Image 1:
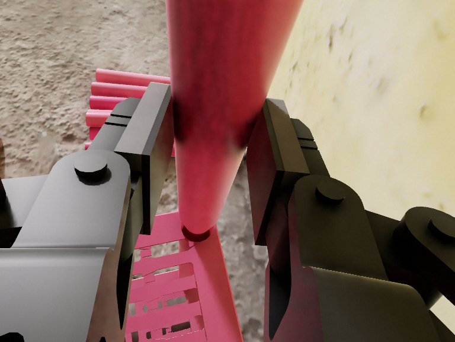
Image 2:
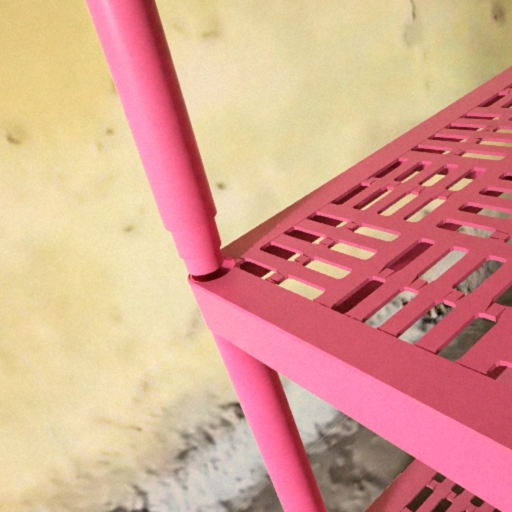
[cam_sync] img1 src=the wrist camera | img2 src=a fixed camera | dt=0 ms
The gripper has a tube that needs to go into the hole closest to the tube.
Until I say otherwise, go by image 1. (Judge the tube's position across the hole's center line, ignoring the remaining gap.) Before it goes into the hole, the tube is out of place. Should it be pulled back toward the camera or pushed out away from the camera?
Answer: Pulled back

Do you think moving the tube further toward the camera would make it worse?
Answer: No

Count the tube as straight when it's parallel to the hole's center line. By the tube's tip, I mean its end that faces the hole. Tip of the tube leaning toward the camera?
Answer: No

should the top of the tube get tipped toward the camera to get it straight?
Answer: no

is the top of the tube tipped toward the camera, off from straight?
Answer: yes
